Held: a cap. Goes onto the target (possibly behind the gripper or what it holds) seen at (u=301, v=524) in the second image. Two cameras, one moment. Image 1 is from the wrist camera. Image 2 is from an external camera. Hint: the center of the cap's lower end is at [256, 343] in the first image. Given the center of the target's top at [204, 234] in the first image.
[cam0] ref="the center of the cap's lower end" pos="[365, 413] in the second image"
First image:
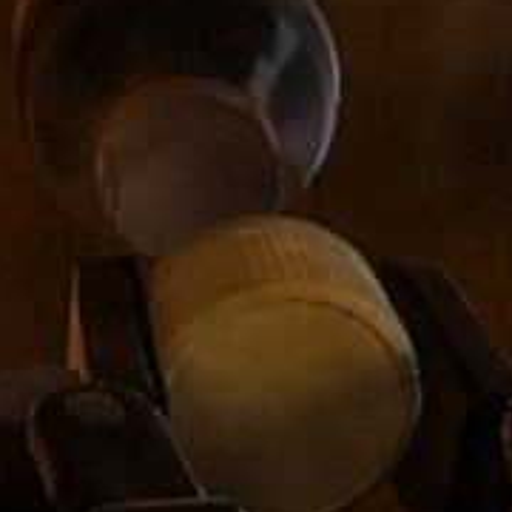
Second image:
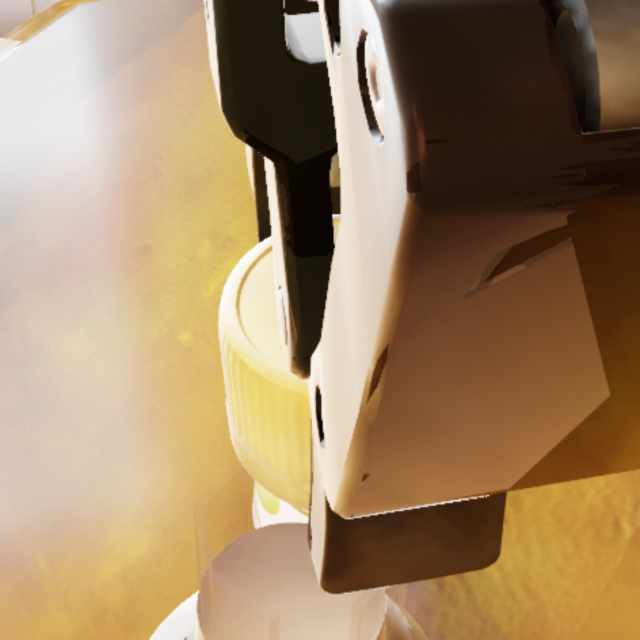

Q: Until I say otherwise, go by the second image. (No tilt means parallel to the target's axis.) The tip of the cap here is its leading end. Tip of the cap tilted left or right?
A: Right

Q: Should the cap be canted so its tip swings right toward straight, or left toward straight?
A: Left

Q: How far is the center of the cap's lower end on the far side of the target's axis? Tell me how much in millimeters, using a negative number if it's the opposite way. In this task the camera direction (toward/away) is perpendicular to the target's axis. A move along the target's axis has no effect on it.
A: +8.2

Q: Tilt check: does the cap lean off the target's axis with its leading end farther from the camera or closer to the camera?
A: closer

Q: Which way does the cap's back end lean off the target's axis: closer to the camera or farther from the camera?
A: farther
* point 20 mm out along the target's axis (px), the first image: [216, 303]
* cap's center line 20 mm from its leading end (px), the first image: [283, 420]
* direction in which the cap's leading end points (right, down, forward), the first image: [0.00, -0.27, 0.96]
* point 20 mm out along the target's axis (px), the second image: [303, 422]
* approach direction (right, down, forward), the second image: [-0.07, 0.73, 0.69]
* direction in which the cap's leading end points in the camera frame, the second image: [0.00, 0.75, 0.66]
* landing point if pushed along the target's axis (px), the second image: [361, 474]
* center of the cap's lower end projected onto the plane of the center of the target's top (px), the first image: [246, 299]
